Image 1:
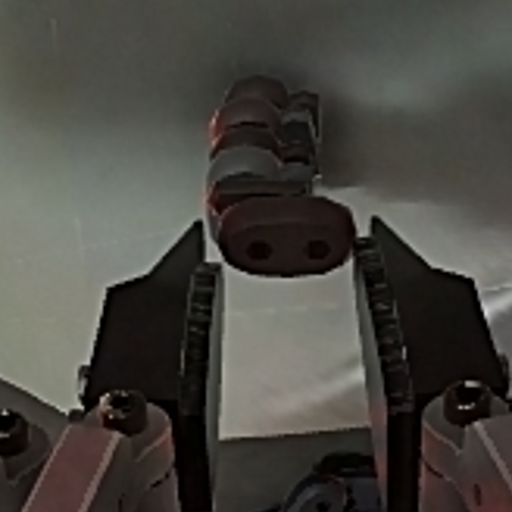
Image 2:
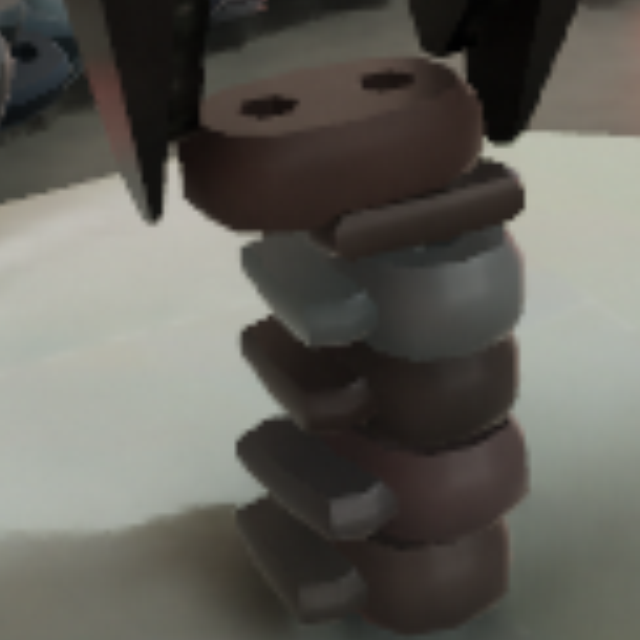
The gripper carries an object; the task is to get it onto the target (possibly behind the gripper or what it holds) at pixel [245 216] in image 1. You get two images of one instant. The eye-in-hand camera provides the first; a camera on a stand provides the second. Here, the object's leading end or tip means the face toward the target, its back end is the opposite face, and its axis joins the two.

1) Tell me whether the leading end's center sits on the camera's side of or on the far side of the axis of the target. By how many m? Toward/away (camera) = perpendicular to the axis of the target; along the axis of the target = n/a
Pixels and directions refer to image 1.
Camera's side, 0.003 m
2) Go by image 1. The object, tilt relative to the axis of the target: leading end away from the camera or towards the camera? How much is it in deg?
Away, 1°
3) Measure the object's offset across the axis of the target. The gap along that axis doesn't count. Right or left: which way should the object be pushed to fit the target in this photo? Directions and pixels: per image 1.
It should be pushed to the left.
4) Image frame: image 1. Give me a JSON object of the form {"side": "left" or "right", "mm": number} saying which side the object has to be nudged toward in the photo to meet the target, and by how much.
{"side": "left", "mm": 7}
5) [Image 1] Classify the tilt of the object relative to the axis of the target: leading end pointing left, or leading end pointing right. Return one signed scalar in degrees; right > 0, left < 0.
-1
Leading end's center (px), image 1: (286, 221)
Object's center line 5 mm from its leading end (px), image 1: (287, 241)
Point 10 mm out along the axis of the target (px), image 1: (245, 256)
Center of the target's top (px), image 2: (407, 216)
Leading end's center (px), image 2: (335, 188)
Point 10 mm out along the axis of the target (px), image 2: (399, 89)
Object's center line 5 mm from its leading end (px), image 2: (329, 123)
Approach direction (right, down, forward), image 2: [0.06, 0.96, 0.26]
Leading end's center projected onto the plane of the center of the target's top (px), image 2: (339, 248)
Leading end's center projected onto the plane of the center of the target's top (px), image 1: (285, 203)
